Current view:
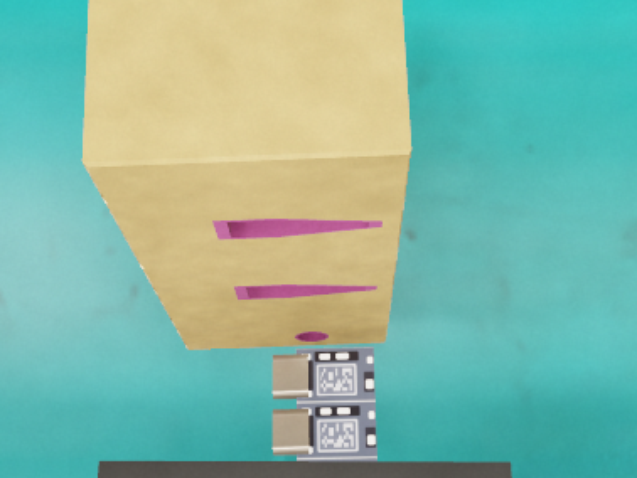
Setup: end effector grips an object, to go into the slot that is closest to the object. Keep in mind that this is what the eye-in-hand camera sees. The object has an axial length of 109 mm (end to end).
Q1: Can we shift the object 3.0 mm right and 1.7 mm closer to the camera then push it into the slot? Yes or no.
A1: No. That move goes the wrong way. Move the object 3.0 mm left and 1.7 mm closer to the camera. Then guide it straight in.

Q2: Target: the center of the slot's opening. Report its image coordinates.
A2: x=306, y=290

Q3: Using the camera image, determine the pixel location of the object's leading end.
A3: x=323, y=348

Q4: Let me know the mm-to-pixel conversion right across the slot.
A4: 5.1

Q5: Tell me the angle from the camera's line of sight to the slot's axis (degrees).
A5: 69.9

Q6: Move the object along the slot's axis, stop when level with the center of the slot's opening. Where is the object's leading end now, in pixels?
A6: x=321, y=293

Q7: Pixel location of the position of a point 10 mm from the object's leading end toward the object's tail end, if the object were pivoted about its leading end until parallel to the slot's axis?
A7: x=325, y=398
